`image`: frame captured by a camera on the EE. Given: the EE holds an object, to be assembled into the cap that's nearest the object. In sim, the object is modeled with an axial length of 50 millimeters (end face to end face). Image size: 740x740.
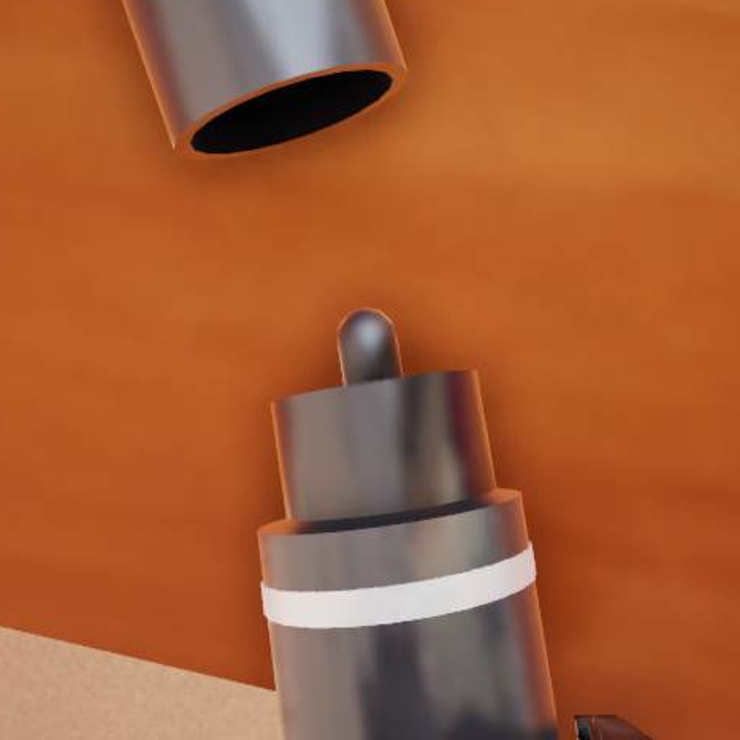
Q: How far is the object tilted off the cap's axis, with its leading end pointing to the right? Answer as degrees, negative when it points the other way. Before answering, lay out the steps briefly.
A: Leading end at (362, 308)
30 mm back along its center line: (414, 686)
If it were straight, that would be at (477, 647)
The difference has a component of 69.7 px to the left
At about 12.39 px/mm, that's 69.7 / 12.39 = 5.6 mm
Its tail end leans asin(5.6 / 30) = 11° that way, so its leading end points to the right
Answer: +11

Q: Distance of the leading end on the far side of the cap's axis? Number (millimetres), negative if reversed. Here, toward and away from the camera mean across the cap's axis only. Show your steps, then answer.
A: Leading end at (362, 308), cap at (293, 114)
Gap along the axis ≈ 17.8 mm
Pushed straight in, it lands at (291, 102)
Its miss has a component of 12.2 px nearer to the camera
Scale that way ≈ 3.18 px/mm
Offset = 12.2 / 3.18 = 3.8 mm
Answer: -3.8

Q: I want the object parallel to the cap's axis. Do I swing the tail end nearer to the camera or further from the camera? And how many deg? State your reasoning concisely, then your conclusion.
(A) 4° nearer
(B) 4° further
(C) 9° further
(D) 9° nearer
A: If it were straight, the object would be seen about 90° from end-on
It's seen about 81° from end-on
Its tail end leans 90 - 81 = 9° nearer to the camera, so its leading end points further from the camera
Answer: C

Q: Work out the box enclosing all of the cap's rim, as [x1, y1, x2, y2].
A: [190, 69, 391, 153]

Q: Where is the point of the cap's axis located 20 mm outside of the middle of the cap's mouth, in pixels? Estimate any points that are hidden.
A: (367, 333)

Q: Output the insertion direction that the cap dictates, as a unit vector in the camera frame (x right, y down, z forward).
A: [-0.32, -0.95, -0.04]

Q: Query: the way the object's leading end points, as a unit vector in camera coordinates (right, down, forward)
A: [-0.14, -0.98, 0.12]
